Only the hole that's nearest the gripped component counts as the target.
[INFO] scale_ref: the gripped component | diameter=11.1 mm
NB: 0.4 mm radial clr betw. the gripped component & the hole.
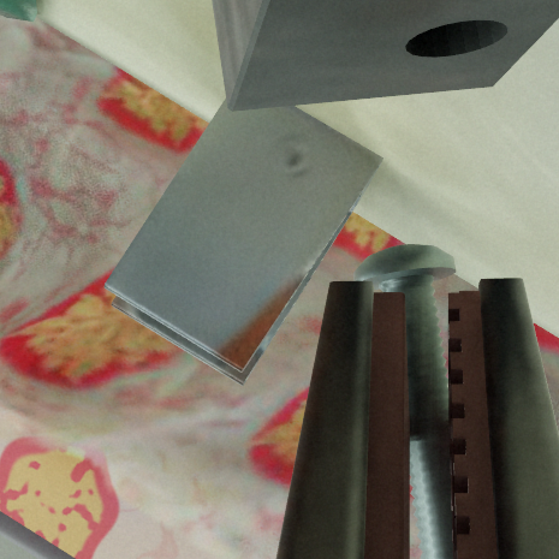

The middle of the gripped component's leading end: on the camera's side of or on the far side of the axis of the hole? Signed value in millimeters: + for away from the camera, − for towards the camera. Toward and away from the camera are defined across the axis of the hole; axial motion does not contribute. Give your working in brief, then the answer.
Leading end at [401, 248], hole at [456, 39]
Gap along the axis ≈ 23.4 mm
Pushed straight in, it lands at [366, 44]
Its miss has a component of 10.4 px towards the camera
Scale that way ≈ 2.74 px/mm
Offset = 10.4 / 2.74 = 3.8 mm
So: -3.8

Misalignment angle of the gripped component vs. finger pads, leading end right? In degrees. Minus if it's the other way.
-8

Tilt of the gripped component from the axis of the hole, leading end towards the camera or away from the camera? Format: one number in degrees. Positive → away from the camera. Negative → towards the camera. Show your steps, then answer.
Leading end at [401, 248]
30 mm back along its center line: [444, 527]
If it were straight, that would be at [447, 526]
The difference has a component of 0.9 px towards the camera
At about 0.81 px/mm, that's 0.9 / 0.81 = 1.1 mm
Its tail end leans asin(1.1 / 30) = 2° that way, so its leading end points away from the camera
So: 2

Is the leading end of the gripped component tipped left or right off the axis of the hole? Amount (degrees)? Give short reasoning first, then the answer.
Leading end at [401, 248]
30 mm back along its center line: [444, 527]
If it were straight, that would be at [447, 526]
The difference has a component of 3.1 px left
At about 9.54 px/mm, that's 3.1 / 9.54 = 0.3 mm
Its tail end leans asin(0.3 / 30) = 1° that way, so its leading end points right
So: 1° right
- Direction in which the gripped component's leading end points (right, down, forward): [-0.15, -0.97, 0.20]
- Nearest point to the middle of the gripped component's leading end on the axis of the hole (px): [492, 237]
